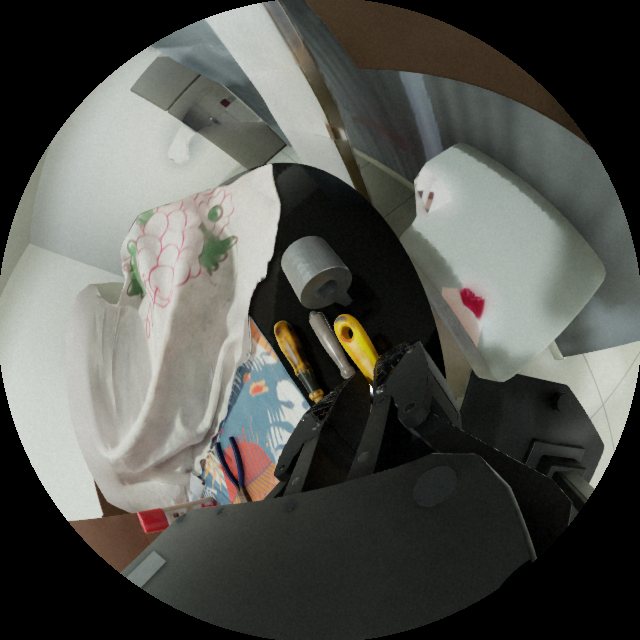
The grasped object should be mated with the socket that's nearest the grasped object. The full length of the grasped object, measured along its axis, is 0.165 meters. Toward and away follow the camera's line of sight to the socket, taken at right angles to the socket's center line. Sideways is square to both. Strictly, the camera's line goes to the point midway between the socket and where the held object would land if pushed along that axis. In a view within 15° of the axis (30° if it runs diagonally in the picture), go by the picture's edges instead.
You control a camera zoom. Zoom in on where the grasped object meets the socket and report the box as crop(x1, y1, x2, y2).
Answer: crop(270, 250, 390, 370)
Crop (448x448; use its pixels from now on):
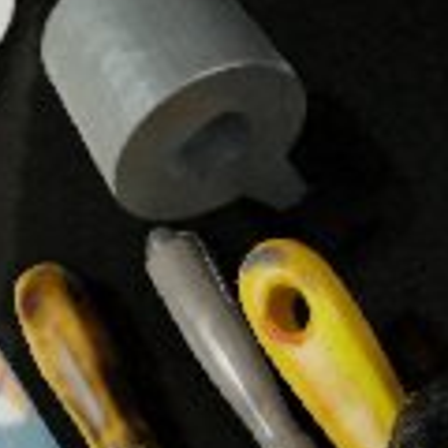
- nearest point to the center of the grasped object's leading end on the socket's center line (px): (271, 236)
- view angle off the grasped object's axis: 68 degrees
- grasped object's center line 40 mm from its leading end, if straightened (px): (363, 413)
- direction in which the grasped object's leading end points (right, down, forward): [-0.47, -0.78, 0.41]
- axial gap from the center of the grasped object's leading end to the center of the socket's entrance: 25.5 mm
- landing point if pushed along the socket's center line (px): (201, 156)
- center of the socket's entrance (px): (213, 147)

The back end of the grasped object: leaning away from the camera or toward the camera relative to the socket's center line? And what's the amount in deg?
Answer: away, 4 degrees

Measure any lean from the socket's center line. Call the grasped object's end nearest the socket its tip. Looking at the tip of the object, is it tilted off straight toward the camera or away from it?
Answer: Toward

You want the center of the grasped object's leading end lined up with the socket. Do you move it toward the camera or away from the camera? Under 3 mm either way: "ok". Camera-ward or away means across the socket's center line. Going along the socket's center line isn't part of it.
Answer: ok
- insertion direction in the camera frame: [-0.44, -0.76, 0.48]
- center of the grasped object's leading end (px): (258, 246)

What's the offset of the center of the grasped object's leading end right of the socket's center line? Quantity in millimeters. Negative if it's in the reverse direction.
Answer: -3.3

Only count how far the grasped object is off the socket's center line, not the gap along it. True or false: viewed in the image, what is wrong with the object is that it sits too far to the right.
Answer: False
